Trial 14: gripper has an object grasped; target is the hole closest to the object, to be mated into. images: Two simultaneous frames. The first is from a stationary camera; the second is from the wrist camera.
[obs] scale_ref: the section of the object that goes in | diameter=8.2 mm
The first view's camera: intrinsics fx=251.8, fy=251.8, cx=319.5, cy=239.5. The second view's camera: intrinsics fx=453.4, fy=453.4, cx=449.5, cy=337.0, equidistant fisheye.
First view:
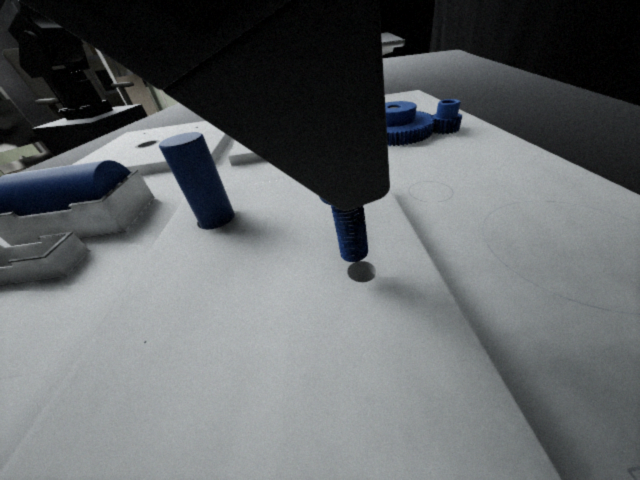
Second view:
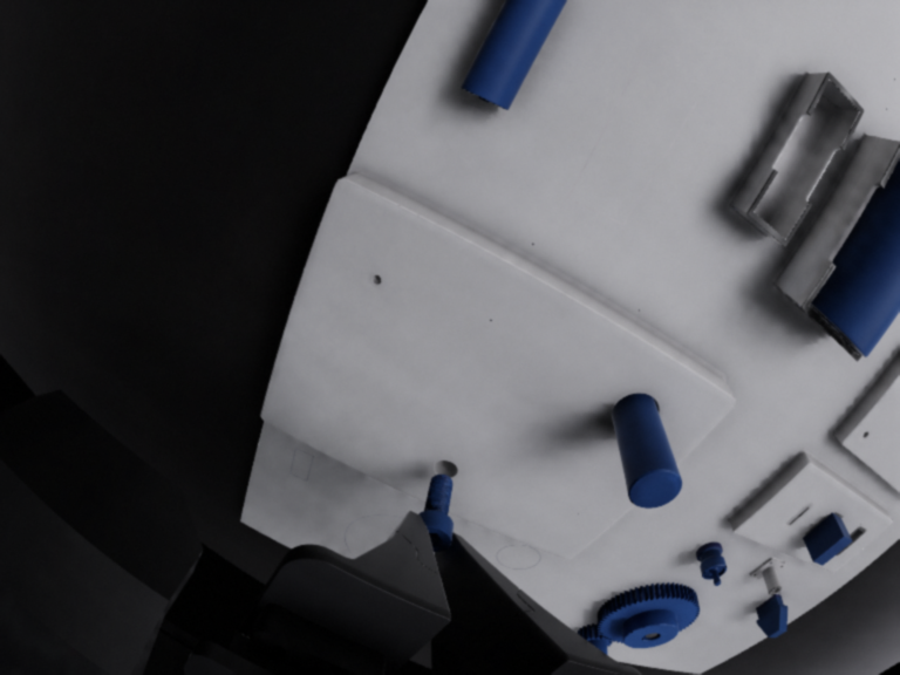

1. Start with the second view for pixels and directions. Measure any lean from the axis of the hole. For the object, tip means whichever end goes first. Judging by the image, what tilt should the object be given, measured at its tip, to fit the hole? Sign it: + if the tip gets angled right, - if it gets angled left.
2°

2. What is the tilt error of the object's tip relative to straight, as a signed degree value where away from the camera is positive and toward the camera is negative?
+4°

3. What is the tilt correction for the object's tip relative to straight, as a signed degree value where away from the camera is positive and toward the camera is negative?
-4°

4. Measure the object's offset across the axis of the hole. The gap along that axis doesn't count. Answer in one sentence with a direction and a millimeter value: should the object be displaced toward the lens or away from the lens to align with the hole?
It should be displaced 2.5 mm away from the lens.

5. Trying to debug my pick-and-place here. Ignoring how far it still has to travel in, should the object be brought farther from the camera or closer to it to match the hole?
Farther
